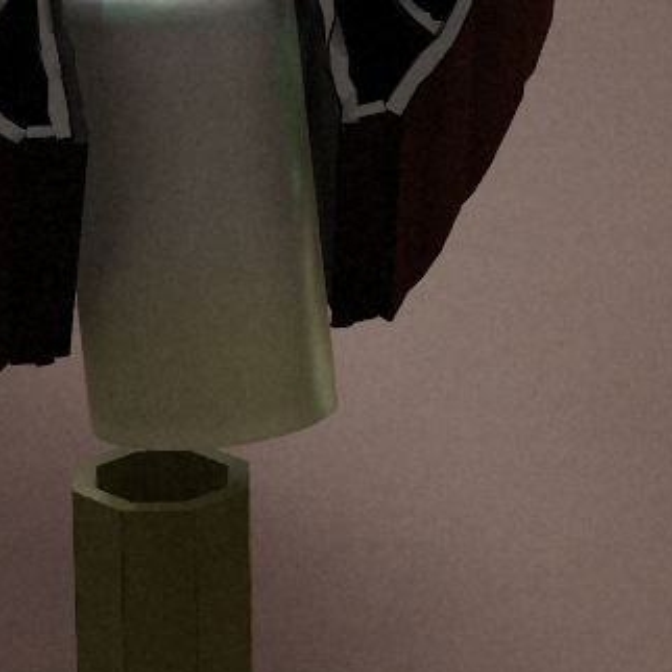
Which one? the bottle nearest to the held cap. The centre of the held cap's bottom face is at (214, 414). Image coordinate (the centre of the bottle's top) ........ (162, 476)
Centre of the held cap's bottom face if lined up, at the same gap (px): (160, 417)
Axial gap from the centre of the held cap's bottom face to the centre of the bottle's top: 4.2 mm
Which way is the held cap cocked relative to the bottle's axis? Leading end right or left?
Right
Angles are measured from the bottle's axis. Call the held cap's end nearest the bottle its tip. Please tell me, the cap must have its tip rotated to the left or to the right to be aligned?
To the left.
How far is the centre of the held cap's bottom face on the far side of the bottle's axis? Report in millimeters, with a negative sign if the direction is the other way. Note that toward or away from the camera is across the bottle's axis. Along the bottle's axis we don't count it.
+0.3
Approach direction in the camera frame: [0.03, 0.91, 0.41]
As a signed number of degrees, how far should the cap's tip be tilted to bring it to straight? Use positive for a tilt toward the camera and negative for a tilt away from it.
-6.4°
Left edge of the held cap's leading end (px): (90, 427)
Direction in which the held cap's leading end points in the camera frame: [0.12, 0.95, 0.30]
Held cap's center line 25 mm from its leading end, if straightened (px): (207, 50)
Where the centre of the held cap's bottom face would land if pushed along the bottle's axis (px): (215, 473)
